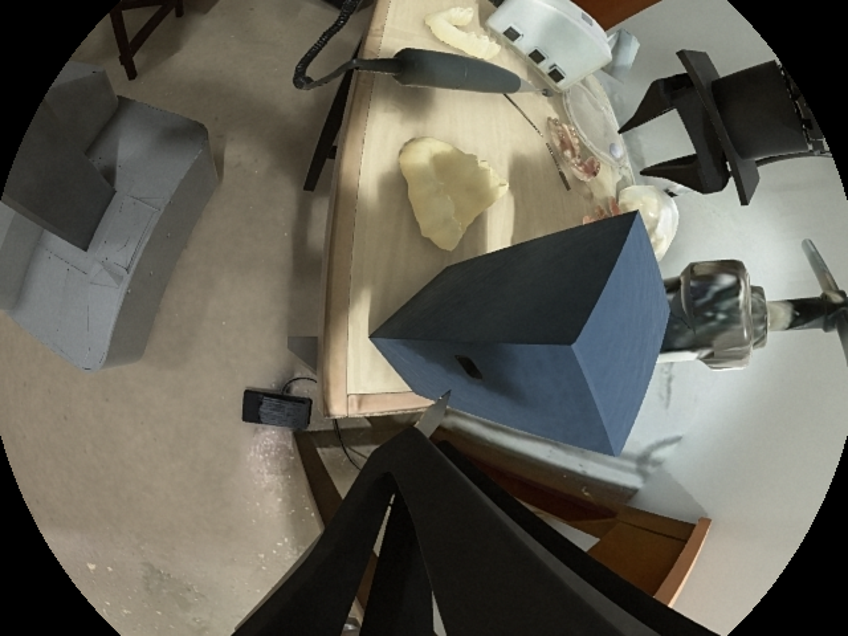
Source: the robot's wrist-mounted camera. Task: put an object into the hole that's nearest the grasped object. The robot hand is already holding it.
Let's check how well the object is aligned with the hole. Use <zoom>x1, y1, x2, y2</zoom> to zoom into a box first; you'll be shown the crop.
<zoom>370, 340, 510, 480</zoom>
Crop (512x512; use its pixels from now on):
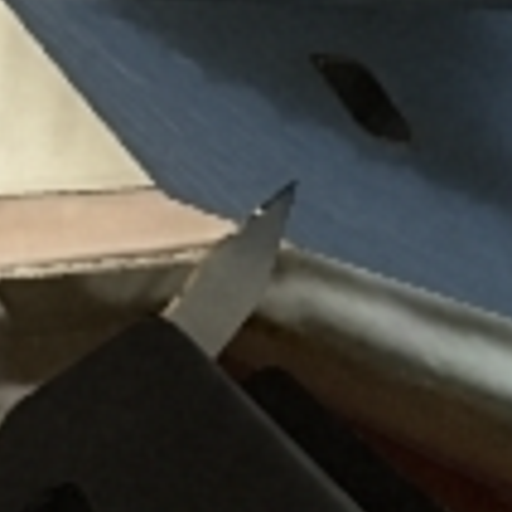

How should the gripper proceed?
Tilt the object's back end 6° left, pivoting on its leading end. Roll it 2° counterclockwise, as seen from its back end. Shift the object 5.8 mm to the near side. Then push it straight in.
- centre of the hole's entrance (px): [364, 102]
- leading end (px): [295, 182]
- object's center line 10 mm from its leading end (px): [221, 287]
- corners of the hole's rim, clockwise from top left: [312, 59], [362, 65], [417, 144], [367, 135]
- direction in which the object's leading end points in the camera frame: [0.57, -0.68, 0.45]
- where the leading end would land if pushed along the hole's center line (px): [346, 124]
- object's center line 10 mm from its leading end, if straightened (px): [209, 278]
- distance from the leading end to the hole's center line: 5.8 mm
